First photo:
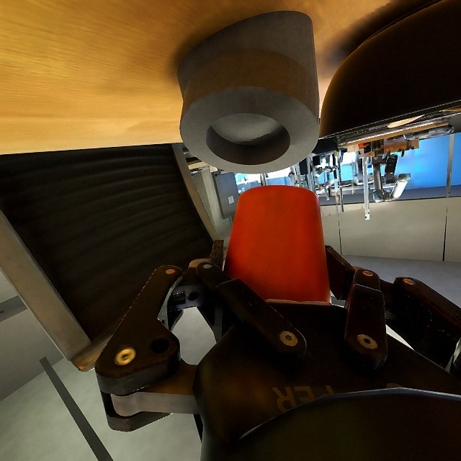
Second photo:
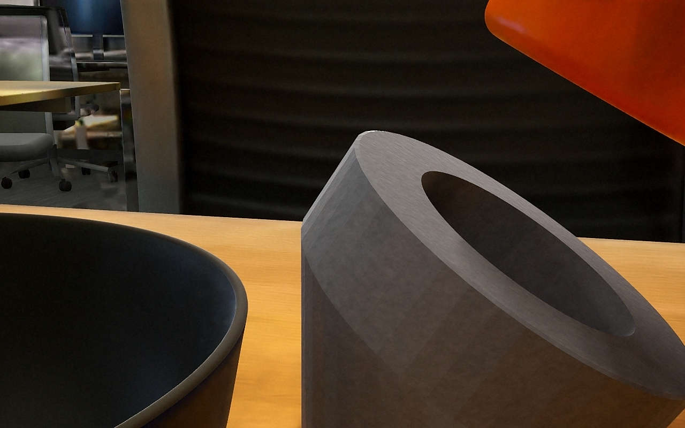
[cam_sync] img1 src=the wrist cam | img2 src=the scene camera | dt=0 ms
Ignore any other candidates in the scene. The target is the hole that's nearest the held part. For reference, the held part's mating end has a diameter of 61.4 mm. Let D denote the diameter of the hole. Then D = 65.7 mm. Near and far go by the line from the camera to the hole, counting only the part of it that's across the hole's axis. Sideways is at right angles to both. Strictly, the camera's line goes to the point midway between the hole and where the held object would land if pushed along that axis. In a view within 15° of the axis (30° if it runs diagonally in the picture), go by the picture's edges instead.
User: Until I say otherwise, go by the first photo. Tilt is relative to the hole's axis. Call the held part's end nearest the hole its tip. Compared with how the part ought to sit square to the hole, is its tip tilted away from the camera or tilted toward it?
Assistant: Toward it
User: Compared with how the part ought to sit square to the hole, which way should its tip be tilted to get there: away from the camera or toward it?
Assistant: Away from the camera
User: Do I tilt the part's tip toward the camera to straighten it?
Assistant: No.
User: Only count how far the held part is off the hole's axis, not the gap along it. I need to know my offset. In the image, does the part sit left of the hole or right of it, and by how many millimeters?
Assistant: Right of it, 25.6 mm
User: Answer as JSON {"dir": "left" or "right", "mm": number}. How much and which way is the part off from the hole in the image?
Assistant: {"dir": "right", "mm": 25.6}
